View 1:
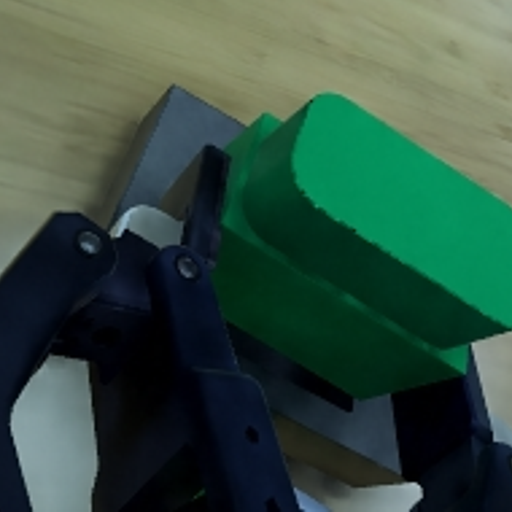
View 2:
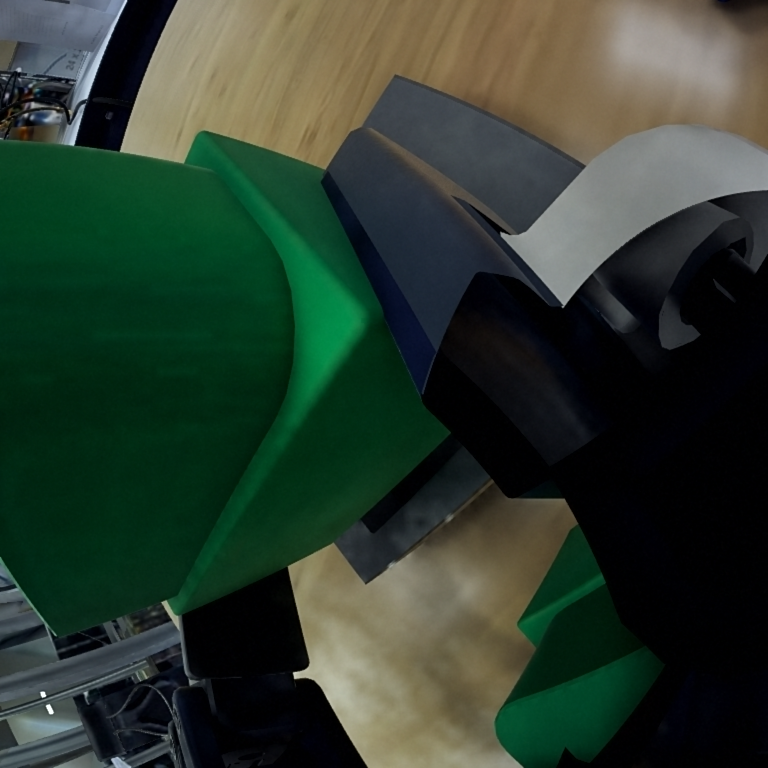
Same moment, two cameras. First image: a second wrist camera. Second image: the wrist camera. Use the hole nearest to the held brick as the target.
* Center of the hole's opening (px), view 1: (263, 297)
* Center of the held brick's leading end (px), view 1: (276, 281)
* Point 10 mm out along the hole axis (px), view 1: (282, 287)
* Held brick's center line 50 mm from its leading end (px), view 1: (396, 218)
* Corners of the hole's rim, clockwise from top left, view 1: (181, 188), (369, 293), (351, 414), (137, 302)
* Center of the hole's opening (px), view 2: (403, 386)
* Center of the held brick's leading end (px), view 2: (362, 399)
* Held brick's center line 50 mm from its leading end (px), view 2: (61, 455)
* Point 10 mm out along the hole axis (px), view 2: (371, 393)
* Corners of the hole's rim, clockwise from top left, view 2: (438, 202), (579, 313), (372, 535), (295, 430)
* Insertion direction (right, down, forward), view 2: [0.61, -0.10, 0.79]
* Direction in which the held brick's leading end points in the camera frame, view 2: [0.61, -0.10, 0.79]
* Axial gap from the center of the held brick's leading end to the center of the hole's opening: 10 mm
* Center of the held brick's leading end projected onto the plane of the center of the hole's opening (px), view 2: (395, 392)
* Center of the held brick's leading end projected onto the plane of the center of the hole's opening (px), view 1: (257, 291)
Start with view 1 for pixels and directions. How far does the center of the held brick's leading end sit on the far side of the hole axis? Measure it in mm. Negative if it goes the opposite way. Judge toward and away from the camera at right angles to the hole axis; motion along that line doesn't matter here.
-1
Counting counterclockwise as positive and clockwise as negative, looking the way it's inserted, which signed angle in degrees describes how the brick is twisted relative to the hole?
-3°
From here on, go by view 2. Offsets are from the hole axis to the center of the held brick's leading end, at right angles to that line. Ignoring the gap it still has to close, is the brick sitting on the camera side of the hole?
No
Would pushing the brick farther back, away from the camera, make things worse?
Yes
